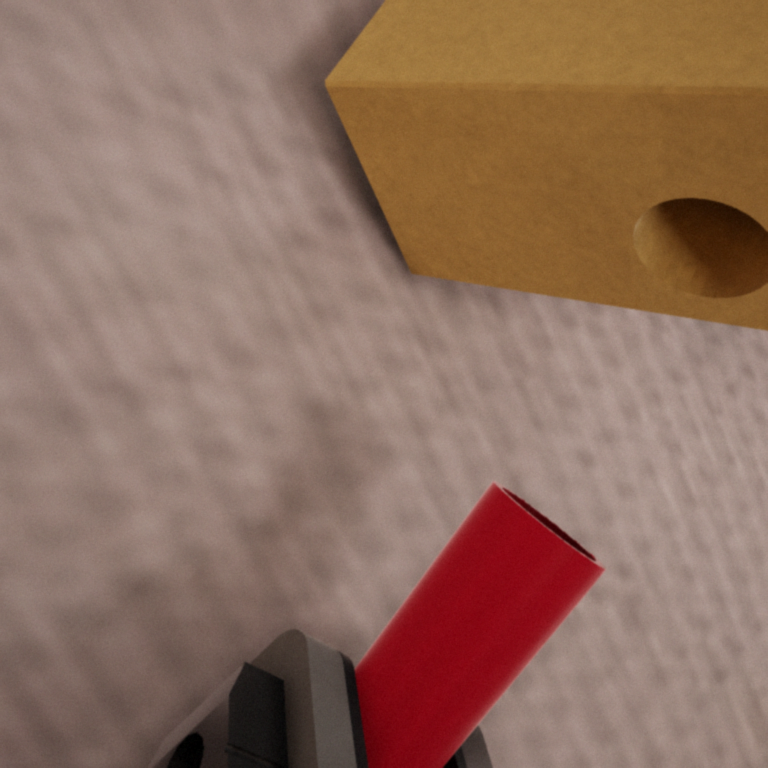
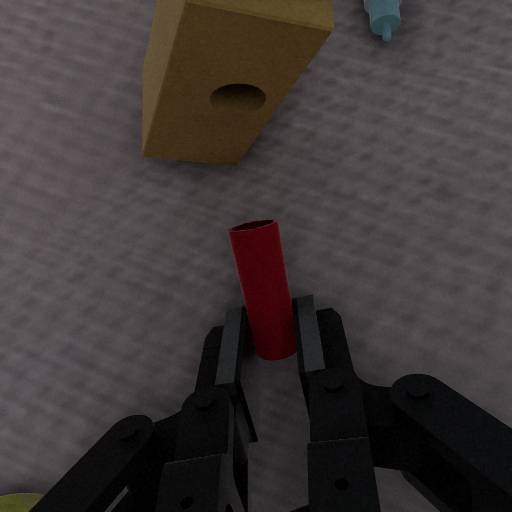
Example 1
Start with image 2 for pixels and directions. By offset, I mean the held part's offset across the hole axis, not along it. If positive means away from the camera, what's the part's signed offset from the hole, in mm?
+6.8 mm
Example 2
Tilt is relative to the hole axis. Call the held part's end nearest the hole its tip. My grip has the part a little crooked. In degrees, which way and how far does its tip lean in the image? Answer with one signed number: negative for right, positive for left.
9°
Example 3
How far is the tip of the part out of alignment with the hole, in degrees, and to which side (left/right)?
9 degrees, left
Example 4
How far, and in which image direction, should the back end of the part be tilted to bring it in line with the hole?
9° to the left
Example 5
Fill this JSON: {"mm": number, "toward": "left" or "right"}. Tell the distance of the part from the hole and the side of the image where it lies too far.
{"mm": 2.8, "toward": "right"}
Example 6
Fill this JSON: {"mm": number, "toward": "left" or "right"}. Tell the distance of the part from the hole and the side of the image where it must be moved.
{"mm": 2.8, "toward": "left"}
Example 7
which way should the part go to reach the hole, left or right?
left
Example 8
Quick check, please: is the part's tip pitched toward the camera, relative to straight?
Yes
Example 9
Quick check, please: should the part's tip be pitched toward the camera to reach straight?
No
